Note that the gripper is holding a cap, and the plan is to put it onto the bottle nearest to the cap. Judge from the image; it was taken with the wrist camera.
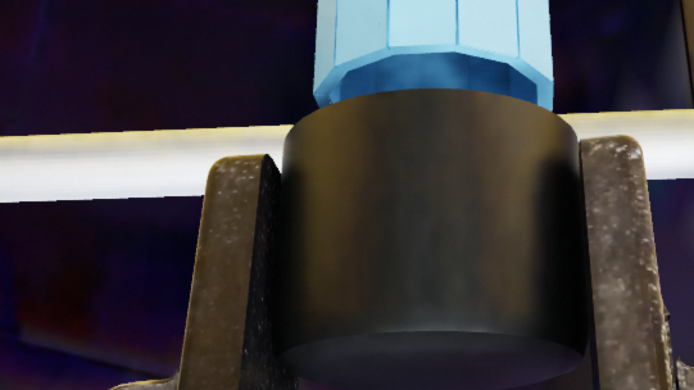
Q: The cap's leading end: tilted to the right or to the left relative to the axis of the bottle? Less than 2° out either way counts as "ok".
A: ok
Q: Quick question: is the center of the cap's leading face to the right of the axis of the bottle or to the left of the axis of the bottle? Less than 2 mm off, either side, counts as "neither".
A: neither
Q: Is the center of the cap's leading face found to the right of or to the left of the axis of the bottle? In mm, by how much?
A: 0.6 mm left
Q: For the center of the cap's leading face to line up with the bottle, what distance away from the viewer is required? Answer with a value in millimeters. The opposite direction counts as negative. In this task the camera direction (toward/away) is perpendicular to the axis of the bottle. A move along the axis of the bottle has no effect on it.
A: 1.6
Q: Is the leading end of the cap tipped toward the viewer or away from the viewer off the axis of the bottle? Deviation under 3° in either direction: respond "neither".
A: neither
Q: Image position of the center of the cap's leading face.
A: (430, 152)
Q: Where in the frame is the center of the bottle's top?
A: (435, 103)
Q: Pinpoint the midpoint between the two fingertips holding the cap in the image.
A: (425, 175)
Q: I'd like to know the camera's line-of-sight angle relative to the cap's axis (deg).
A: 67
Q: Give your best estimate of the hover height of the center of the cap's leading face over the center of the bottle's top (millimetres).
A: 7.7
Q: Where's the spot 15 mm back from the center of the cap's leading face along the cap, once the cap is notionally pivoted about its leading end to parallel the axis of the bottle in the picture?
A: (431, 265)
